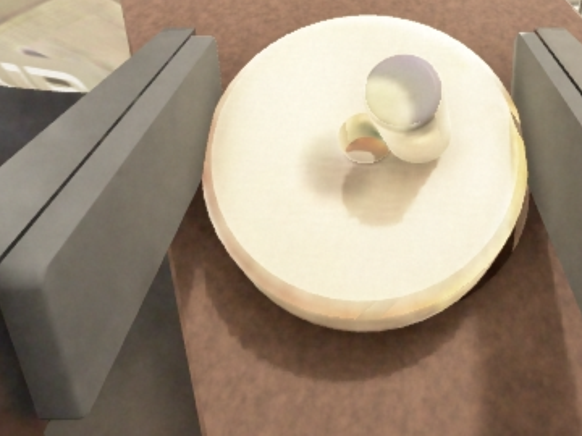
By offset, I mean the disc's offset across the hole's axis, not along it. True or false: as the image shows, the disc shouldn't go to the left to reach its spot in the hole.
True
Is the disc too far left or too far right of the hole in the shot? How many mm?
Left, 3.5 mm
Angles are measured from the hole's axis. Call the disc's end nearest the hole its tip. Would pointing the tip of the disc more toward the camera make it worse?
No
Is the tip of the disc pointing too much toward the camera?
No
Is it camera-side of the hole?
Yes.
